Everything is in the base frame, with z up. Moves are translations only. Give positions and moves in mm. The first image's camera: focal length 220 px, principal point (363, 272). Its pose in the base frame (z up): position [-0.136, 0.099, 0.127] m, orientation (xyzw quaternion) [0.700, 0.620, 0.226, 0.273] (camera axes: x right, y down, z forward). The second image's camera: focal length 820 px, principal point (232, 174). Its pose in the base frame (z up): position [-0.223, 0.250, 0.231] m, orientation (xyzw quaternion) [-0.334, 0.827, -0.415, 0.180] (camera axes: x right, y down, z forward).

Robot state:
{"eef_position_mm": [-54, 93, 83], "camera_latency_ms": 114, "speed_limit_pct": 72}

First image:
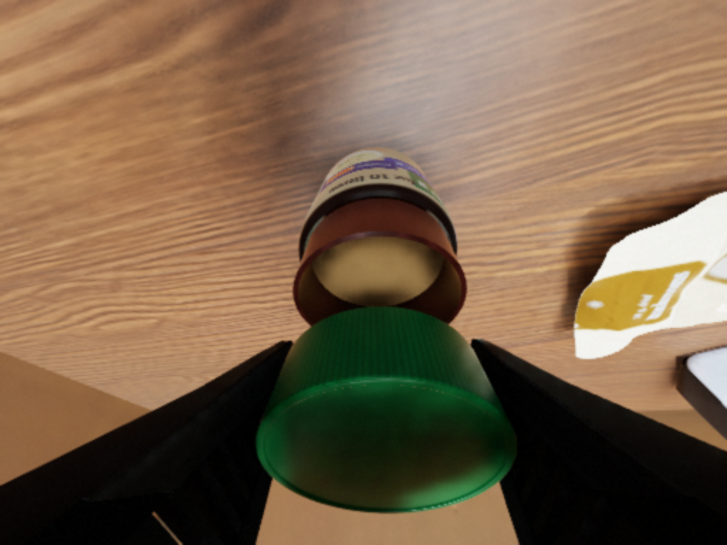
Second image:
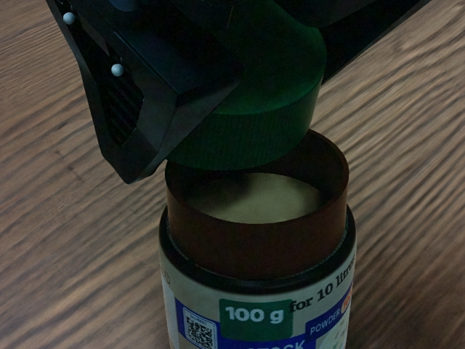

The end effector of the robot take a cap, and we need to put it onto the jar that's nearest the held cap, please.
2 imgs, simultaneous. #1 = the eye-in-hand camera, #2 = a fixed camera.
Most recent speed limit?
72%
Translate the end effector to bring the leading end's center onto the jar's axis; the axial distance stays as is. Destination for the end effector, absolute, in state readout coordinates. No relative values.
[-76, 95, 83]
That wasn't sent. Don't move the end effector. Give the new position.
[-54, 93, 83]
